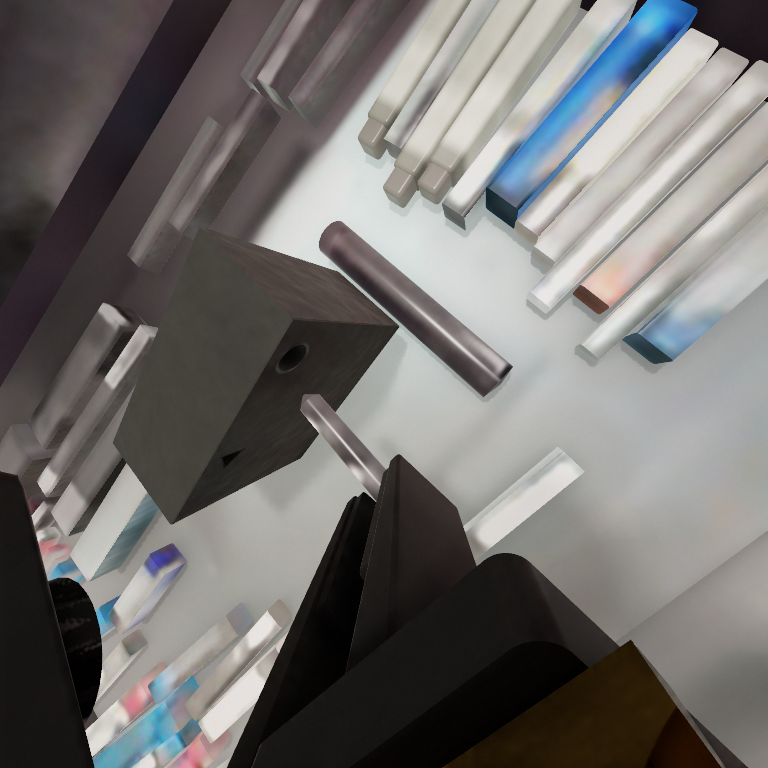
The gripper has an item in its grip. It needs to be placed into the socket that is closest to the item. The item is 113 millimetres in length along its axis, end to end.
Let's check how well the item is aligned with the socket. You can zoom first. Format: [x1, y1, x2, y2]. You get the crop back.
[210, 310, 390, 490]
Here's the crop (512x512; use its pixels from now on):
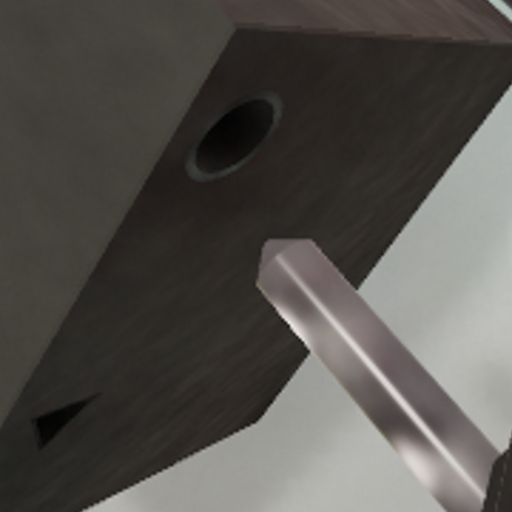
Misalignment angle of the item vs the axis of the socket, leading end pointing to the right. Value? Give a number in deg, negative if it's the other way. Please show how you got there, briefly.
Leading end at (267, 243)
30 mm back along its center line: (438, 441)
If it were straight, that would be at (447, 434)
The difference has a component of 11.2 px to the left
At about 9.54 px/mm, that's 11.2 / 9.54 = 1.2 mm
Its back end leans asin(1.2 / 30) = 2° that way, so its leading end points to the right
Answer: +2
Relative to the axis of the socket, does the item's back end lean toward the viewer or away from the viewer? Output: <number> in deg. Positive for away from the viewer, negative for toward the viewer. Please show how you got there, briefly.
If it were straight, the item would be seen about 68° from end-on
It's seen about 68° from end-on
Its back end leans 68 - 68 = 0°
Answer: 0
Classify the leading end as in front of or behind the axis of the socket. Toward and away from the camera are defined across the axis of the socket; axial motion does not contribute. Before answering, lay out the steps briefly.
Leading end at (267, 243), socket at (235, 136)
Gap along the axis ≈ 11.6 mm
Pushed straight in, it lands at (203, 175)
Its miss has a component of 7.6 px away from the viewer
Scale that way ≈ 4.01 px/mm
Offset = 7.6 / 4.01 = 1.9 mm
Answer: Behind
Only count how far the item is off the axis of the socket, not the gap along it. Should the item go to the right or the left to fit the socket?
It should go to the right.
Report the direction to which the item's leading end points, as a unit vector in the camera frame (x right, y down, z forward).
[-0.67, -0.70, 0.24]
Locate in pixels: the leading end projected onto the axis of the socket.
(300, 204)
